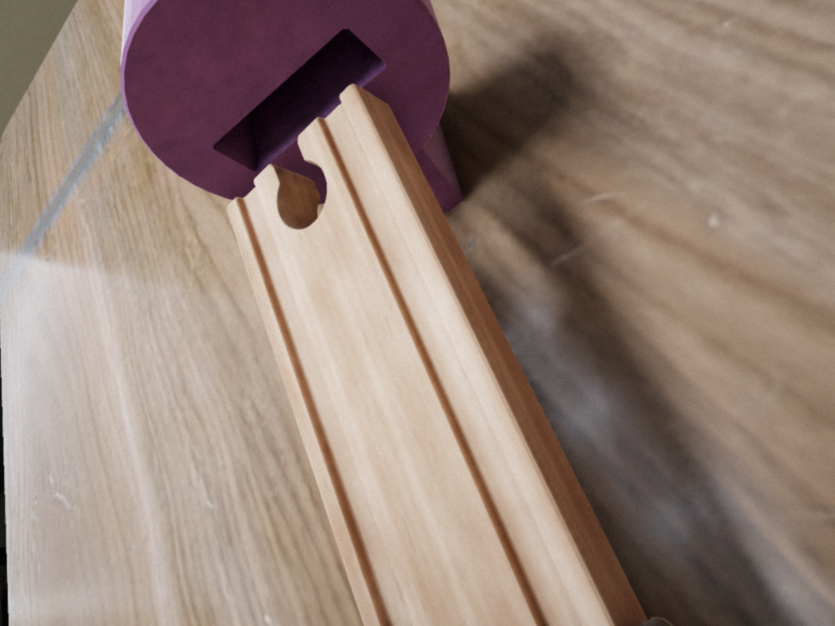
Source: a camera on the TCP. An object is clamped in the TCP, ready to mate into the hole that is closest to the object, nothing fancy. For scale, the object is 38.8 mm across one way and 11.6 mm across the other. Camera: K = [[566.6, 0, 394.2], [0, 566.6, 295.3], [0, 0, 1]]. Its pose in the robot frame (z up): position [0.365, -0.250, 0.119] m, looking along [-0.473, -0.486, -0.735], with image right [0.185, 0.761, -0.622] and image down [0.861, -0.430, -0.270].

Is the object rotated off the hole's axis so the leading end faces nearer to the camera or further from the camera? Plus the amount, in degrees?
Nearer, 5 deg
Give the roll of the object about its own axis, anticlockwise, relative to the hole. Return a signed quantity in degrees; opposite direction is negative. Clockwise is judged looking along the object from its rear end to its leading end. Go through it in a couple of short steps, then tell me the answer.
Across its leading end, its midline runs from [245, 212] to [371, 91]
Matched to the hole, that would run from [243, 211] to [373, 92]
So it's rolled about 2° anticlockwise
=> 2
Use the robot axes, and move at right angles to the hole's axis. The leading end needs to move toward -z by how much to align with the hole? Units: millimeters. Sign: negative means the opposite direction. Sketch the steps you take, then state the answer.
Move to the right ≈ -0.1 mm, along [0.00, 0.75, -0.66]
Move further from the camera ≈ -3.3 mm, along [0.00, -0.66, -0.75]
z: -0.1 × -0.66 + -3.3 × -0.75 = 2.5 mm
=> -2.5
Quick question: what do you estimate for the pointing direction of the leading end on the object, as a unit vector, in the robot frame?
[-0.98, -0.09, 0.19]
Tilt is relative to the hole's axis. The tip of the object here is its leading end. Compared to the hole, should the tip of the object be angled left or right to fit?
Right.
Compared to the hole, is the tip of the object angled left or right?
Left.
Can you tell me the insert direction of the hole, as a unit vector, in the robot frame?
[-1.00, 0.00, 0.00]
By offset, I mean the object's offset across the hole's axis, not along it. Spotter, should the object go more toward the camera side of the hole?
Yes
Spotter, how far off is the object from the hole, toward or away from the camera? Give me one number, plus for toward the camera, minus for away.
-3.3 mm
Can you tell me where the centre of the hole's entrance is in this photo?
[295, 108]
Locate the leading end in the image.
[303, 156]
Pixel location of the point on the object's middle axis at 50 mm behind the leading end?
[395, 381]
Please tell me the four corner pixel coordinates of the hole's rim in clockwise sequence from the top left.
[210, 147], [345, 26], [388, 66], [256, 172]
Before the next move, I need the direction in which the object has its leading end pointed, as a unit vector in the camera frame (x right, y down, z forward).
[-0.37, -0.85, 0.36]
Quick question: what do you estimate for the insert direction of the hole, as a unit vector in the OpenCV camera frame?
[-0.18, -0.86, 0.47]
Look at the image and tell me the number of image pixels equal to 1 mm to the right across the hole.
4.9
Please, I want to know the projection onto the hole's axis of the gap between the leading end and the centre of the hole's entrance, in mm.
10.2 mm
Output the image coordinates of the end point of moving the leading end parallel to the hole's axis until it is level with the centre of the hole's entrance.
[298, 120]
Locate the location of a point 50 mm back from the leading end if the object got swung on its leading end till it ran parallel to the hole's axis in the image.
[337, 389]
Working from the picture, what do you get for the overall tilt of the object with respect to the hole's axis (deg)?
12 deg
